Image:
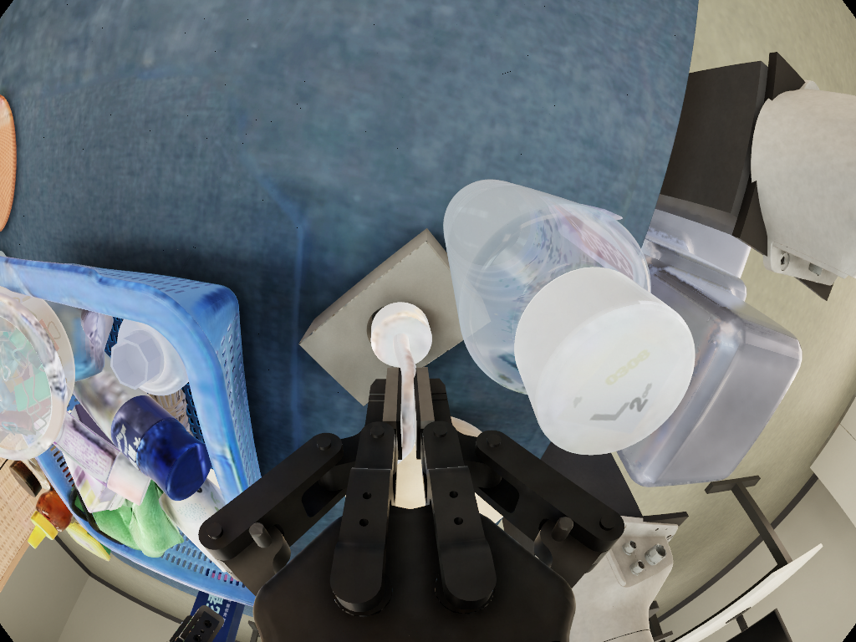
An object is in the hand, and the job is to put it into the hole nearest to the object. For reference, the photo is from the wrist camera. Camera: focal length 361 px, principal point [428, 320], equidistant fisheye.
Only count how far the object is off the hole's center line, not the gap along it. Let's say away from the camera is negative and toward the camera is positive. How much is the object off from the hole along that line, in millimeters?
+4.2 mm

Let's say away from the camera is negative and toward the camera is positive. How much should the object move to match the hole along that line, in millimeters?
-4.2 mm

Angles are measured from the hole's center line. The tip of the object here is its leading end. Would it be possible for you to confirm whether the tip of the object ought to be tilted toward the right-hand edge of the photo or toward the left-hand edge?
It ought to be tilted toward the right-hand edge.

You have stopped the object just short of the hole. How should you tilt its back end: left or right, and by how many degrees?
Left, 6°

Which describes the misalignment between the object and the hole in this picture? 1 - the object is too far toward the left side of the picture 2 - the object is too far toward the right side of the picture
2

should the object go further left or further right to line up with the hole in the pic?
further left

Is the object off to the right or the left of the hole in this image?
The right
